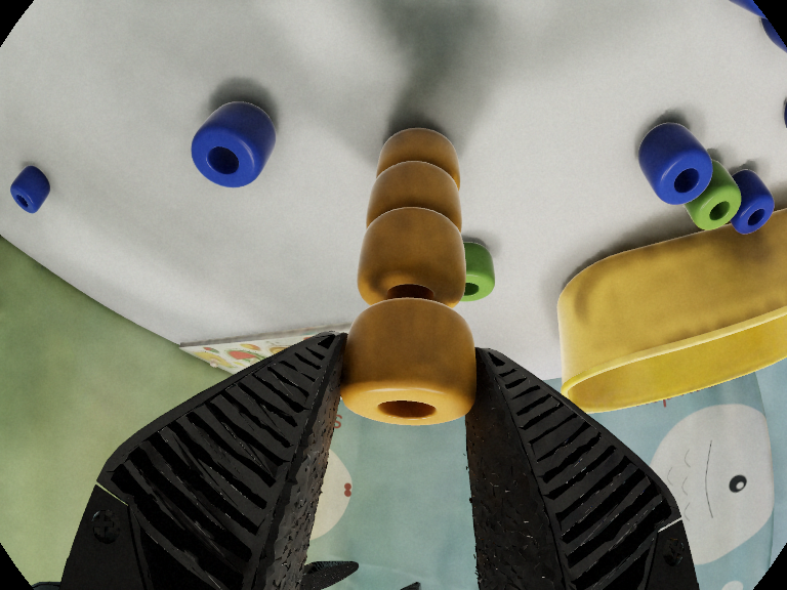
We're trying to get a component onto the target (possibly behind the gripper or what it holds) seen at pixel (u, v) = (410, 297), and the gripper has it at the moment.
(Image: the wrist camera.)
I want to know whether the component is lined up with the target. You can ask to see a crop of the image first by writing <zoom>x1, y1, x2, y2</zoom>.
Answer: <zoom>310, 190, 580, 460</zoom>
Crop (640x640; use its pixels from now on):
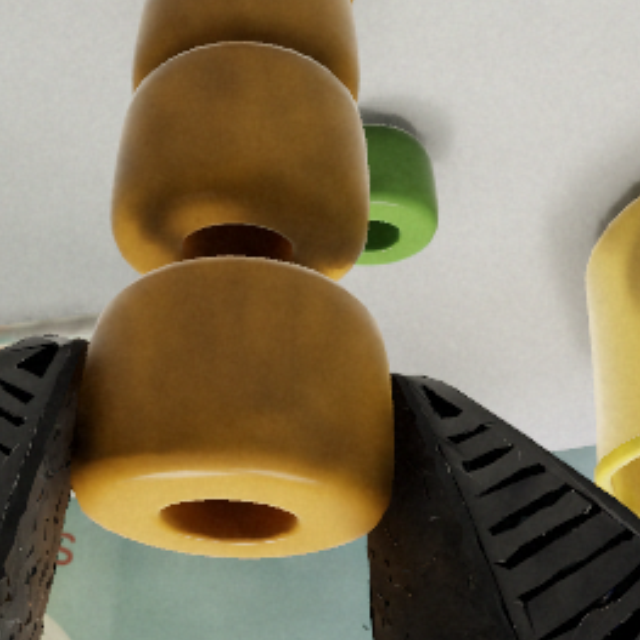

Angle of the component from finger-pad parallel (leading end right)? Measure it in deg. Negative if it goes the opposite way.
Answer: 0

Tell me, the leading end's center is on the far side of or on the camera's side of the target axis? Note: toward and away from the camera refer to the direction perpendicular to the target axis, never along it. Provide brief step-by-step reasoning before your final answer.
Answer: Leading end at (239, 332), target at (237, 255)
Gap along the axis ≈ 9.8 mm
Pushed straight on, it lands at (243, 245)
Its miss has a component of 10.6 px towards the camera
Scale that way ≈ 4.84 px/mm
Offset = 10.6 / 4.84 = 2.2 mm
So: Camera's side

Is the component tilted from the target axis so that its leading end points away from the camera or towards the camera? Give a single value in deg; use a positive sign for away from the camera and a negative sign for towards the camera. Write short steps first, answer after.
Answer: If it were straight, the component would be seen about 66° from end-on
It's seen about 58° from end-on
Its tail end leans 66 - 58 = 8° towards the camera, so its leading end points away from the camera
So: 8
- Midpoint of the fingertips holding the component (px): (233, 378)
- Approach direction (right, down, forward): [0.07, -0.86, 0.50]
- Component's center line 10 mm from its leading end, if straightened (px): (234, 432)
